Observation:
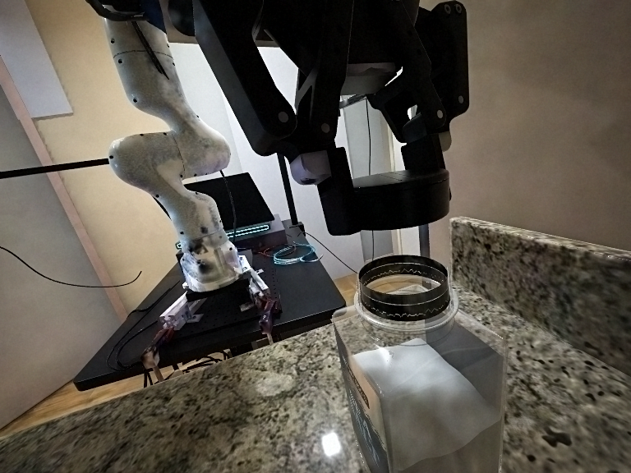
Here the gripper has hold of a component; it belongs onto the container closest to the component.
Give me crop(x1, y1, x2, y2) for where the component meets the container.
crop(330, 110, 510, 290)
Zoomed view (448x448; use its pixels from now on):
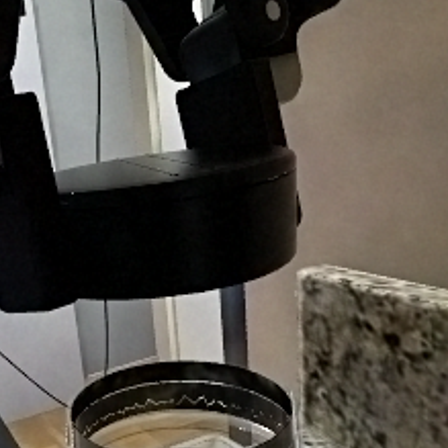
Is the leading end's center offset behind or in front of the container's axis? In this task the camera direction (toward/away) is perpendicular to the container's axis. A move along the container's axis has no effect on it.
behind
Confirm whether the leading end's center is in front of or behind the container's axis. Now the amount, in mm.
2.7 mm behind
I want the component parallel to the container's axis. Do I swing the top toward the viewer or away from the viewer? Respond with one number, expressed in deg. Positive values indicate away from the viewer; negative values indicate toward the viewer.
-1
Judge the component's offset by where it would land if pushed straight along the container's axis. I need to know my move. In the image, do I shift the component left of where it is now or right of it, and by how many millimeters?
Right of it, 2.4 mm
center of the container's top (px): [174, 403]
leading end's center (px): [149, 259]
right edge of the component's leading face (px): [294, 246]
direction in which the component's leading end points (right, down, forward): [0.17, 0.94, 0.29]
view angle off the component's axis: 76 deg
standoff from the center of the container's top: 32.6 mm
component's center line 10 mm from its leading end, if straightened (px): [145, 213]
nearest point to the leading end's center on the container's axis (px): [162, 261]
